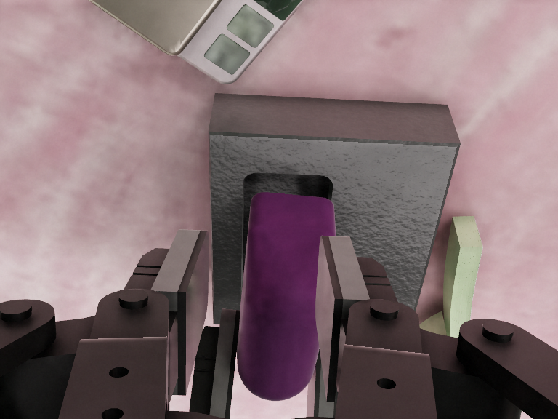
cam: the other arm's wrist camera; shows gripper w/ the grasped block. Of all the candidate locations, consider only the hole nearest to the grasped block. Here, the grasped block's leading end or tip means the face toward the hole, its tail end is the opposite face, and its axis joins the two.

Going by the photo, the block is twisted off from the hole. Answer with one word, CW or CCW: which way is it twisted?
CW
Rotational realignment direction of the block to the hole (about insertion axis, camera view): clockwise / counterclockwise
counterclockwise
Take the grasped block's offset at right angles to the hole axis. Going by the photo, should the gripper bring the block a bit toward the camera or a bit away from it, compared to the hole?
A bit away from the camera, 1.8 mm.
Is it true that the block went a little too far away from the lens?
No
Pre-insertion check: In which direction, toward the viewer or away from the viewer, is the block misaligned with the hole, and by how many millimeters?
Toward the viewer, 1.8 mm
